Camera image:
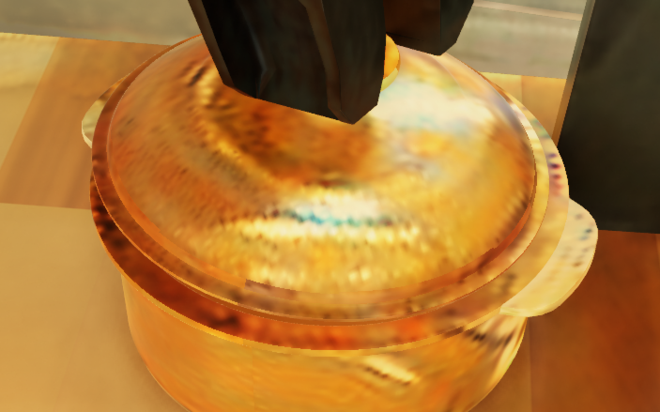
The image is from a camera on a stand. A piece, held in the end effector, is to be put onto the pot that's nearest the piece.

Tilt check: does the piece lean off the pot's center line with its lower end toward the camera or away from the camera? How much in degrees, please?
1° away
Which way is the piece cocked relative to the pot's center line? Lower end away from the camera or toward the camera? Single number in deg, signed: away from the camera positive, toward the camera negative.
1
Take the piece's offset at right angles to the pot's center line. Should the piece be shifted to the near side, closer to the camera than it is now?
No
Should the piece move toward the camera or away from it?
away
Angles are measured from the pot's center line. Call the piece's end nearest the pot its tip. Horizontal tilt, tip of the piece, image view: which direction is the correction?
Right
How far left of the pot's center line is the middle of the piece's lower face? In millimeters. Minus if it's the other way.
1.4
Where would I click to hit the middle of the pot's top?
x=333, y=171
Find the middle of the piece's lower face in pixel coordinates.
x=326, y=153
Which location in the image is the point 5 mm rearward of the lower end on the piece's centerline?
x=328, y=133
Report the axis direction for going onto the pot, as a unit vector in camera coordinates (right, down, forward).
[-0.08, 0.75, 0.65]
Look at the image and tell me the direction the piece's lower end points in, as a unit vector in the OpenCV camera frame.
[-0.15, 0.74, 0.66]
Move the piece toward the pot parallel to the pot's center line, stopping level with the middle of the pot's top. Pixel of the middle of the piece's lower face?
x=325, y=173
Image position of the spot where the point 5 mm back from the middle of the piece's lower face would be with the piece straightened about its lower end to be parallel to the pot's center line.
x=326, y=132
